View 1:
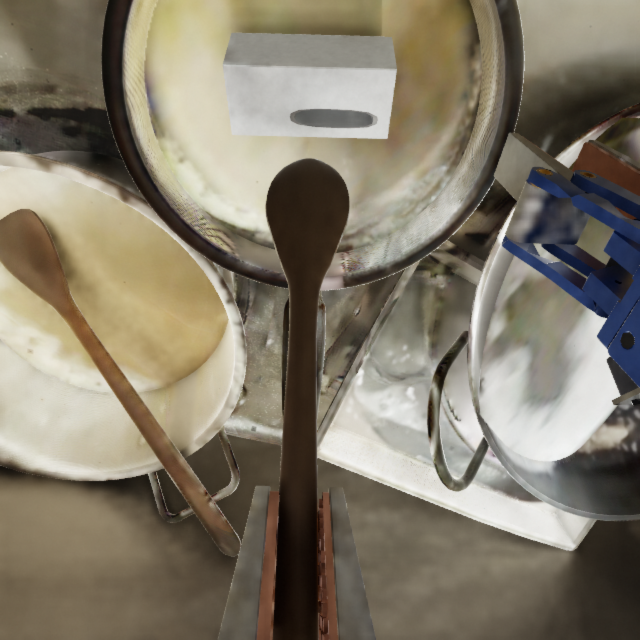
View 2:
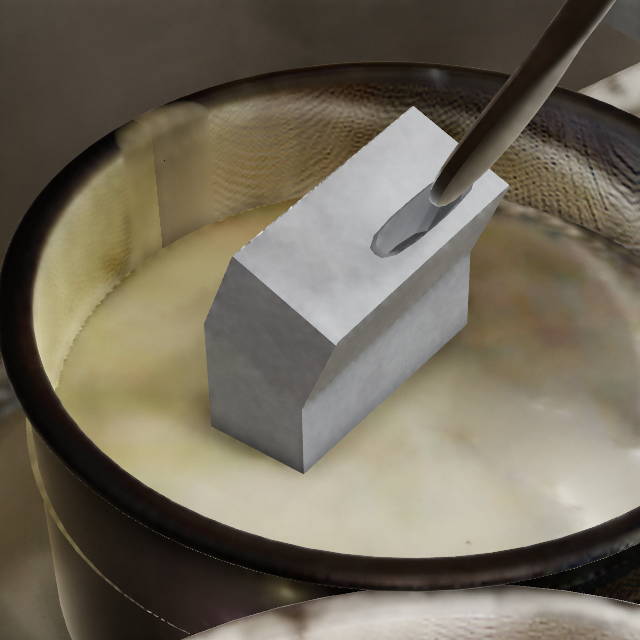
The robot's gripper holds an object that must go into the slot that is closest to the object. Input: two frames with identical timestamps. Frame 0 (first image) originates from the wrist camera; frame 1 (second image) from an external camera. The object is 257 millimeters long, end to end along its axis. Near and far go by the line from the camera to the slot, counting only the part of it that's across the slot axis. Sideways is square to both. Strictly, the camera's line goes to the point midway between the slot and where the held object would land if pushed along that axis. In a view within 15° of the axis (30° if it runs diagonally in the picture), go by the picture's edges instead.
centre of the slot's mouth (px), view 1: (333, 118)
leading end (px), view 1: (309, 161)
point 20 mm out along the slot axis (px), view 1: (333, 141)
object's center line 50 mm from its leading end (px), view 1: (307, 239)
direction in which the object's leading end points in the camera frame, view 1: [0.01, -0.84, 0.54]
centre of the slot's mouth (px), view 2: (423, 212)
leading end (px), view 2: (450, 192)
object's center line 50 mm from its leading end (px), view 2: (534, 79)
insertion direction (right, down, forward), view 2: [-0.27, 0.53, 0.80]
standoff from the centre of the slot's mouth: 26.3 mm
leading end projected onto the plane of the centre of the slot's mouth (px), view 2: (418, 250)
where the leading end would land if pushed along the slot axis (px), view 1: (311, 130)

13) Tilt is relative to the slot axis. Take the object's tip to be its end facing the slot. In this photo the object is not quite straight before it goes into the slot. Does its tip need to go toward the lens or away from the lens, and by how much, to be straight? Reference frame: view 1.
Away from the lens, 5.2°

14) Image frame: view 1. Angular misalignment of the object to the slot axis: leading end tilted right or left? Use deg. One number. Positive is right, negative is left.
-0.8

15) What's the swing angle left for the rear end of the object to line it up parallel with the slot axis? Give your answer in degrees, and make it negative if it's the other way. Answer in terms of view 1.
+0.8

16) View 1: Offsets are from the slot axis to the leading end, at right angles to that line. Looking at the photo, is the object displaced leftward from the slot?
Yes

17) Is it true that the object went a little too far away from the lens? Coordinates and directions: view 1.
Yes

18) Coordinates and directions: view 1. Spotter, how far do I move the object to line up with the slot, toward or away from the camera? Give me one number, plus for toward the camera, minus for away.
+6.9 mm
